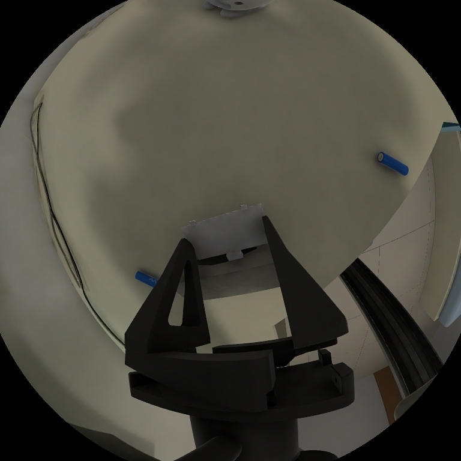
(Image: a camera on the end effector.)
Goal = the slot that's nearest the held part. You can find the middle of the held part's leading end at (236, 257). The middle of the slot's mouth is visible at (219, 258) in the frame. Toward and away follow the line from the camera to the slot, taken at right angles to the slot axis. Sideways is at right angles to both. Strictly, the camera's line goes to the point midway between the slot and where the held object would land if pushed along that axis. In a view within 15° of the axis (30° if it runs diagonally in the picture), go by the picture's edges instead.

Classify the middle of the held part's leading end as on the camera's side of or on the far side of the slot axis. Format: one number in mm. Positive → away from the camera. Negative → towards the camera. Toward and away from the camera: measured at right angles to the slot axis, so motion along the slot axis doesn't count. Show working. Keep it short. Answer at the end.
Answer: Leading end at (236, 257), slot at (219, 258)
Gap along the axis ≈ 4.4 mm
Pushed straight in, it lands at (237, 260)
Its miss has a component of 11.5 px towards the camera
Scale that way ≈ 0.92 px/mm
Offset = 11.5 / 0.92 = 12.5 mm
=> -12.5

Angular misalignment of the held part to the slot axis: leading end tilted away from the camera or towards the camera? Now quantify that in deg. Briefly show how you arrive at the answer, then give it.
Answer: If it were straight, the held part would be seen about 42° from end-on
It's seen about 52° from end-on
Its tail end leans 52 - 42 = 10° away from the camera, so its leading end points towards the camera
=> 10° towards

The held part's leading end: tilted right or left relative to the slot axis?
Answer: Left
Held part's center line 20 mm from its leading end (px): (226, 236)
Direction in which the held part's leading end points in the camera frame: [0.34, 0.80, 0.49]
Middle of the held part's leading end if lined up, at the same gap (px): (217, 255)
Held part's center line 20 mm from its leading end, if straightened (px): (226, 239)
